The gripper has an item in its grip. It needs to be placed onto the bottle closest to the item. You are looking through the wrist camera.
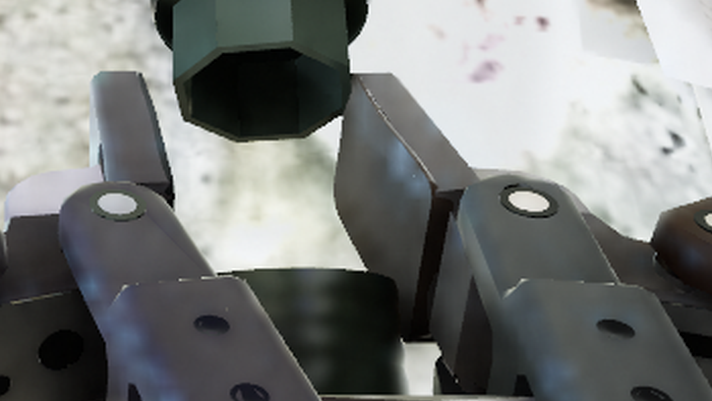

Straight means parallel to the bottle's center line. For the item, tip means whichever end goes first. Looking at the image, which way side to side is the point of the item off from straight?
Left

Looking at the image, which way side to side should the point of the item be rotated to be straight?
Right

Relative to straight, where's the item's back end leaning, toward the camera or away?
It's leaning away from the camera.
